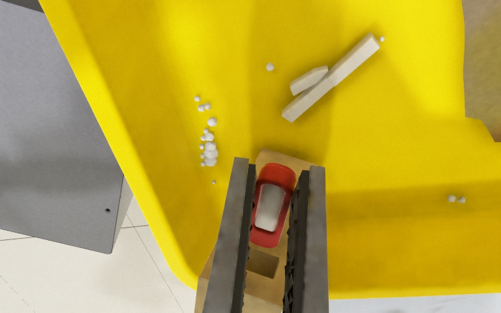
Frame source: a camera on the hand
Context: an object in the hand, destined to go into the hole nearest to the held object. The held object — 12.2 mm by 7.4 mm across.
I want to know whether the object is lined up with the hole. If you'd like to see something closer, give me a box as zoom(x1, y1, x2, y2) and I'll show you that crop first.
zoom(170, 120, 360, 310)
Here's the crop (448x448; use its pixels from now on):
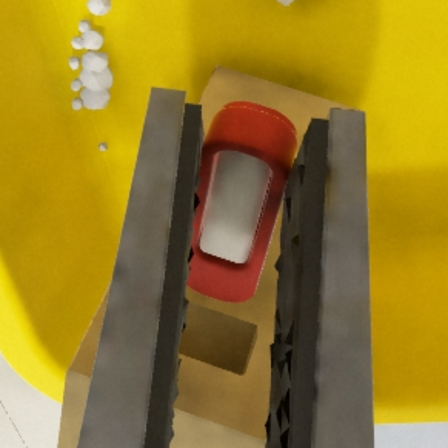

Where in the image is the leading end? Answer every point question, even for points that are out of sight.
(218, 279)

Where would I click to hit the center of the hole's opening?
(207, 335)

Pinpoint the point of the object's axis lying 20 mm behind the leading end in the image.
(235, 206)

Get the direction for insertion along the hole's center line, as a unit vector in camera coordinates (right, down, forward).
[-0.14, 0.75, 0.65]

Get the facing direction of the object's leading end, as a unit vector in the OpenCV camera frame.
[-0.10, 0.64, 0.76]

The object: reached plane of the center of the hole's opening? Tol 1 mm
no

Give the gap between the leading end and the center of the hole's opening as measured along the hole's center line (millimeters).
11.8

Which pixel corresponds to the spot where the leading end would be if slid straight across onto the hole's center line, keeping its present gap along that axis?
(219, 289)

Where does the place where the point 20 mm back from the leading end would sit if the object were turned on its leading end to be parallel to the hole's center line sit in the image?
(240, 190)

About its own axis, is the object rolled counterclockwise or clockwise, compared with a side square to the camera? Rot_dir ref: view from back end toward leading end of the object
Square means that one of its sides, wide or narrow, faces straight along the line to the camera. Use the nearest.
clockwise

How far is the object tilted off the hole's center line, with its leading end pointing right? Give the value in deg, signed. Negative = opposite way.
+0.2

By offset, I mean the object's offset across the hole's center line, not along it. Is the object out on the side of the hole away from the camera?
Yes

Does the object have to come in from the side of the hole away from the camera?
Yes

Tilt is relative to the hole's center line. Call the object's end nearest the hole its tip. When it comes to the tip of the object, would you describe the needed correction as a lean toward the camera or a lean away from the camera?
Toward

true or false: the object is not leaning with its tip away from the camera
false

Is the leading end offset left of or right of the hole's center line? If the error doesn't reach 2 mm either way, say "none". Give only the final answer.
none

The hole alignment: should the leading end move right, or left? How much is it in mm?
0.5 mm right

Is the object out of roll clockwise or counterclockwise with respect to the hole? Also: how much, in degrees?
1.6° counterclockwise

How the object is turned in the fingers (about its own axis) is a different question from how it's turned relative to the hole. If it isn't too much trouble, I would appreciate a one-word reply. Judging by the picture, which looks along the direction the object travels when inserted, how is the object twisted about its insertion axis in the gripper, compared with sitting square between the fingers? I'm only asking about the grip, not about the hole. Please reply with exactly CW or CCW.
CW

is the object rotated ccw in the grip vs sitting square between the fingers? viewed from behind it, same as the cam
no
